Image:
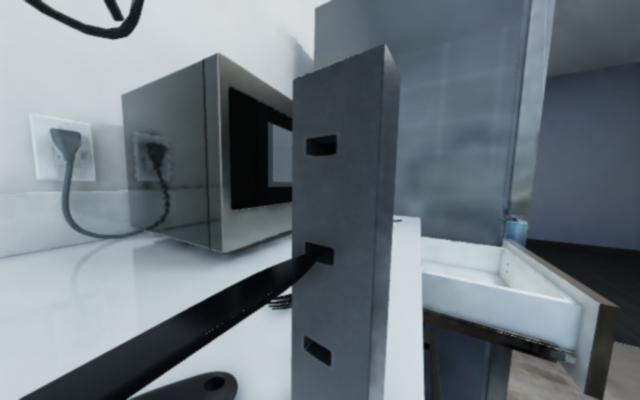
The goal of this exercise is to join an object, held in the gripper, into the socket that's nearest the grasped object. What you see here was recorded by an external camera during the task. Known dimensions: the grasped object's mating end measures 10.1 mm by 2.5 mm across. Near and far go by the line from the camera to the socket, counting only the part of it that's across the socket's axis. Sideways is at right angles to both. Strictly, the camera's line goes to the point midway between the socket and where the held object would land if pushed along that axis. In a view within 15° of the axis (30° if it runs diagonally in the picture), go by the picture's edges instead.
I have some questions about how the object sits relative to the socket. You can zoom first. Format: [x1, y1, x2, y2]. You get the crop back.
[240, 210, 350, 320]
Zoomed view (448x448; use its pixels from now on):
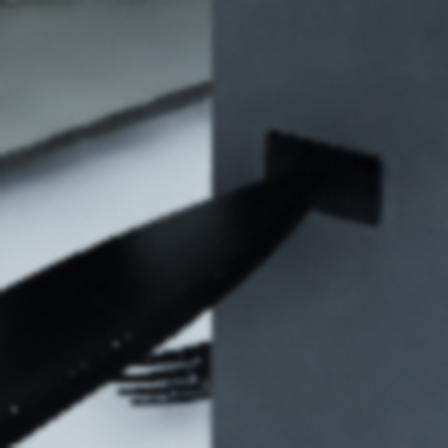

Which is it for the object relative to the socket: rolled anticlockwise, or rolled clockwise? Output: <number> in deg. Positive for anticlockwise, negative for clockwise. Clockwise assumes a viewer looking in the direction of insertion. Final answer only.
+2

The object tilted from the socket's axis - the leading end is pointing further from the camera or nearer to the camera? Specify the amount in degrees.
4 degrees further

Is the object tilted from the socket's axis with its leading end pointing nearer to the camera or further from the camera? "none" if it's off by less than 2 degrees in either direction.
further
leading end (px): x=312, y=179
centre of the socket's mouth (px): x=320, y=177
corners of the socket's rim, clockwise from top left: x=265, y=128, x=382, y=157, x=380, y=231, x=264, y=195
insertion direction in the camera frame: [0.58, -0.06, 0.81]
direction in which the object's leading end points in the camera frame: [0.50, -0.07, 0.86]
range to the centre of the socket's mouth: 8.7 cm
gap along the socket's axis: 1.7 mm
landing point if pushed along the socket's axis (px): x=321, y=175
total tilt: 5 degrees
